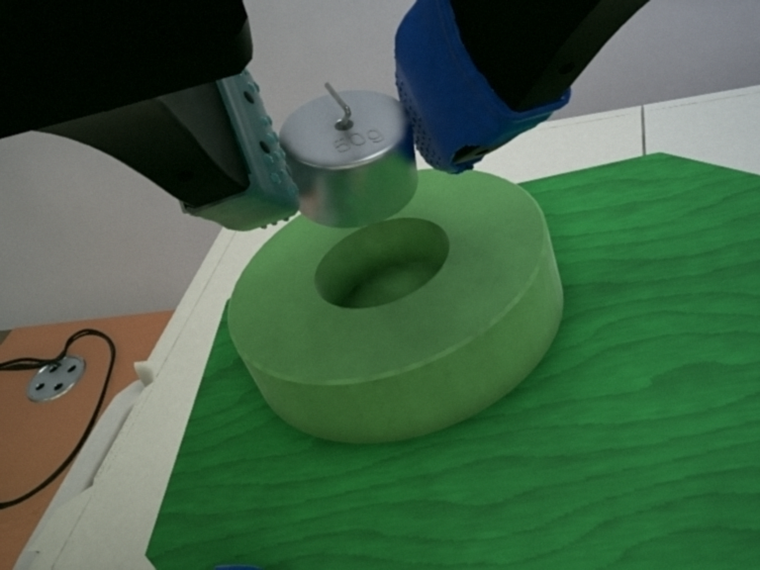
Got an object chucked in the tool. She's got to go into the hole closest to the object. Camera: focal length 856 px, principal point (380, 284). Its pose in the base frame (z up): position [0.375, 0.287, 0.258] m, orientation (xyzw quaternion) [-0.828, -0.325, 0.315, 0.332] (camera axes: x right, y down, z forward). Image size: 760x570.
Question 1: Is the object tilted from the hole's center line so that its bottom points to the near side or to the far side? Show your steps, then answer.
If it were straight, the object would be seen about 61° from end-on
It's seen about 52° from end-on
Its top leans 61 - 52 = 9° to the near side, so its bottom points to the far side
=> far side
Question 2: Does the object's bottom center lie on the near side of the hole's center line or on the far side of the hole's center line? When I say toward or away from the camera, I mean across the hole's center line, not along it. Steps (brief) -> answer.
Bottom at (355, 188), hole at (380, 260)
Gap along the axis ≈ 16.9 mm
Pushed straight in, it lands at (382, 255)
Its miss has a component of 4.0 px to the far side
Scale that way ≈ 2.72 px/mm
Offset = 4.0 / 2.72 = 1.5 mm
=> far side
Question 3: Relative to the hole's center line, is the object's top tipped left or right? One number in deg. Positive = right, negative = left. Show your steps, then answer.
Bottom at (355, 188)
20 mm back along its center line: (339, 100)
If it were straight, that would be at (319, 97)
The difference has a component of 17.1 px right
At about 5.58 px/mm, that's 17.1 / 5.58 = 3.1 mm
Its top leans asin(3.1 / 20) = 9° that way, so its bottom points left
=> 9
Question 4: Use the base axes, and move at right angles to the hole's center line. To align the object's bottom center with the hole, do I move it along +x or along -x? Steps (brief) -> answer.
Move right ≈ -0.6 mm, along [0.44, 0.90, 0.00]
Move to the far side ≈ -1.5 mm, along [-0.90, 0.44, 0.00]
x: -0.6 × 0.44 + -1.5 × -0.9 = 1.1 mm
=> +x
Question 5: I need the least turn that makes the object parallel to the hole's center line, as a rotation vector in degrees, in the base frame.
[4, -12, 0]
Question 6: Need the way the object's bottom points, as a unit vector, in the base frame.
[-0.21, -0.07, -0.98]
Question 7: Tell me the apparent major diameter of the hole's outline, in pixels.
142 px
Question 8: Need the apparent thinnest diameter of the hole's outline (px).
79 px
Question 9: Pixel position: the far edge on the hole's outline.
(367, 225)
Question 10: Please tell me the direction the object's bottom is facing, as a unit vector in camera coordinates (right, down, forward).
[0.12, 0.70, 0.70]
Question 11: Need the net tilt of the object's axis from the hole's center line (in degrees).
13°
